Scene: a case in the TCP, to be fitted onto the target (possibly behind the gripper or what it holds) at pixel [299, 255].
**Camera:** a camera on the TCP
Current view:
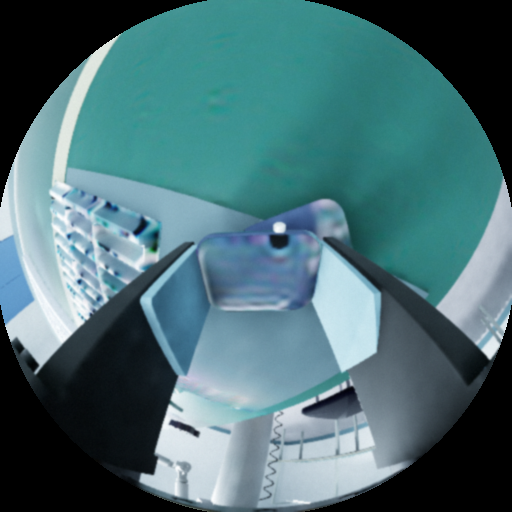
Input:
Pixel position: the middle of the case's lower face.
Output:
[259, 268]

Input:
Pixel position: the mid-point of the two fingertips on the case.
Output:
[259, 275]

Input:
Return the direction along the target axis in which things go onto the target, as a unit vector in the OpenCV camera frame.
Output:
[0.16, -0.40, 0.90]

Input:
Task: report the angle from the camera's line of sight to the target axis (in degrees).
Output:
23.5°

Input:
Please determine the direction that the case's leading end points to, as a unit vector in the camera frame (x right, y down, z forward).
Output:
[0.00, -0.49, 0.87]

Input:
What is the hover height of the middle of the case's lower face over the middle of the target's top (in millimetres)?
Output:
9 mm

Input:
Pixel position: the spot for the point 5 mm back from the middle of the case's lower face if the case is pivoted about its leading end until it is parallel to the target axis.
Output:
[257, 274]

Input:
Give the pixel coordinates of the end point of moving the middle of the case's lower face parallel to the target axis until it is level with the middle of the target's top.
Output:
[262, 259]

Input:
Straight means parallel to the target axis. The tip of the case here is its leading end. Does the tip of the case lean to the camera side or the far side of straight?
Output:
It leans to the camera side, by 5.3°.

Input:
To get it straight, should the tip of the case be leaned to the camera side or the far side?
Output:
Lean it 5.3° to the far side.

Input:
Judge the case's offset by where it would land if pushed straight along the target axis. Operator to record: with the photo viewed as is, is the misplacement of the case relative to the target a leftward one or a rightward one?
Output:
Leftward

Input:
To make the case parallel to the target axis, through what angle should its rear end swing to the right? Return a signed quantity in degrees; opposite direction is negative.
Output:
-9.3

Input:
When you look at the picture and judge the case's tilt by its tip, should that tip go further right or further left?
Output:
The tip should go further right.

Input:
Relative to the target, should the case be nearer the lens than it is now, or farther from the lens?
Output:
Nearer

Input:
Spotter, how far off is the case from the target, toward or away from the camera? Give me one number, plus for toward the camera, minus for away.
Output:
-3 mm
